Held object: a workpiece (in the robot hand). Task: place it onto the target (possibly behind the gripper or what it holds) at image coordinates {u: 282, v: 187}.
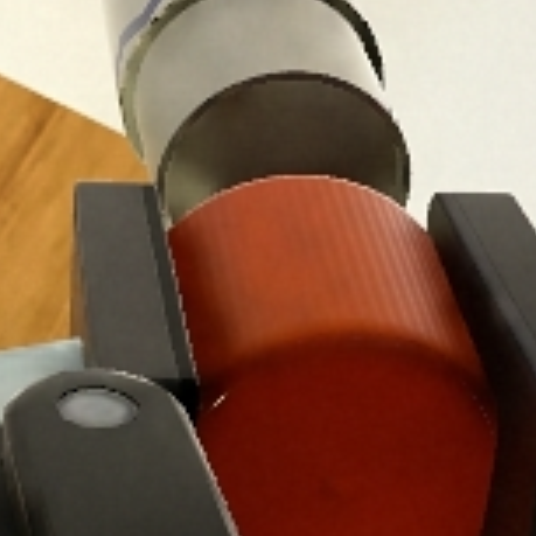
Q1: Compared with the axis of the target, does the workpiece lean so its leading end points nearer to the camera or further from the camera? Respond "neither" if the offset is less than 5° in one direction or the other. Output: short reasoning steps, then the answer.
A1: Leading end at [288, 314]
20 mm back along its center line: [326, 452]
If it were straight, that would be at [330, 454]
The difference has a component of 3.5 px nearer to the camera
At about 10.51 px/mm, that's 3.5 / 10.51 = 0.3 mm
Its back end leans asin(0.3 / 20) = 1° that way, so its leading end points further from the camera
Final answer: neither
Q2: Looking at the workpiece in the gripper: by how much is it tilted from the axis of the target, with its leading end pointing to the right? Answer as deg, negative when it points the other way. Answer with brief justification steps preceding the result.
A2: Leading end at [288, 314]
20 mm back along its center line: [326, 452]
If it were straight, that would be at [330, 454]
The difference has a component of 3.6 px to the left
At about 13.23 px/mm, that's 3.6 / 13.23 = 0.3 mm
Its back end leans asin(0.3 / 20) = 1° that way, so its leading end points to the right
Final answer: 1
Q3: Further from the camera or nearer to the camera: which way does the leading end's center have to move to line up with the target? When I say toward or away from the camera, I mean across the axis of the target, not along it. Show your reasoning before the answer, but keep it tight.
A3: Leading end at [288, 314], target at [282, 187]
Gap along the axis ≈ 16.2 mm
Pushed straight on, it lands at [259, 219]
Its miss has a component of 24.0 px further from the camera
Scale that way ≈ 9.37 px/mm
Offset = 24.0 / 9.37 = 2.6 mm
Final answer: Nearer
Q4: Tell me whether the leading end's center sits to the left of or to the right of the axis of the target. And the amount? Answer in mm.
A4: Left, 2.9 mm
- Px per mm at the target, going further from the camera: 9.4
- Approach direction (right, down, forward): [-0.03, -0.48, 0.88]
